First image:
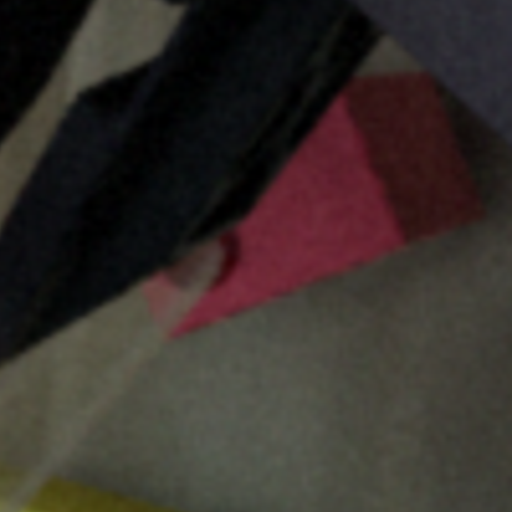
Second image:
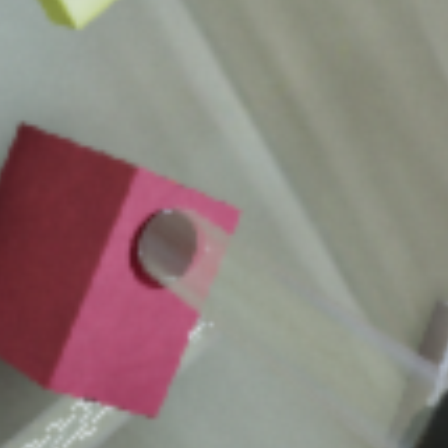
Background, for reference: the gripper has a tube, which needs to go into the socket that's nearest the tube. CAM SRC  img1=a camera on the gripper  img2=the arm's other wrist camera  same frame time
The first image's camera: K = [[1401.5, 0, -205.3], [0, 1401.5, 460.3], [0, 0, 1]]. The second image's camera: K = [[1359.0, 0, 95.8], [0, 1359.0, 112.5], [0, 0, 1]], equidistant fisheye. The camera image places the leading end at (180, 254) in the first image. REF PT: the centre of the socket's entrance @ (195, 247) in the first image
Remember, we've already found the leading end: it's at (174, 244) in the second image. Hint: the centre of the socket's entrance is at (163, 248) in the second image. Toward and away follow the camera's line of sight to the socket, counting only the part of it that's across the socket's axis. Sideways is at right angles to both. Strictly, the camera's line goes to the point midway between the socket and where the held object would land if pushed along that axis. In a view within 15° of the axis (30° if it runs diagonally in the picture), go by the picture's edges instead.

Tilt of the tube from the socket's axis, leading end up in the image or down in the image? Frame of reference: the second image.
Up
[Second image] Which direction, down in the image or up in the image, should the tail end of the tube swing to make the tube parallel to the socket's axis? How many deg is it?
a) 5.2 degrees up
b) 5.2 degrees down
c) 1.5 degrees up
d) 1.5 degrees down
a
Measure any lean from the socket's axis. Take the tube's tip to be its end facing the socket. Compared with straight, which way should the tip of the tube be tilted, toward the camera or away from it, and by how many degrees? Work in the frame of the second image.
Toward the camera, 13.7°
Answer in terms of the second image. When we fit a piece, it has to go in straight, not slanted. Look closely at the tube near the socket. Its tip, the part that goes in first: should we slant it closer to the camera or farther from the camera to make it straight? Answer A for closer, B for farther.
A
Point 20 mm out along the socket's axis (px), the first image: (142, 260)
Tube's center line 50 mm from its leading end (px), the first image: (86, 357)
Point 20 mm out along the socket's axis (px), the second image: (226, 277)
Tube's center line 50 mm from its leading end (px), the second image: (287, 324)
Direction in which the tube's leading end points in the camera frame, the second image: [-0.31, -0.17, 0.94]
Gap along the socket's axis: 3.1 mm
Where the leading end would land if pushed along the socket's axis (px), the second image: (165, 240)
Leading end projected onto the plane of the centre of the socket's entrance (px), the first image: (188, 252)
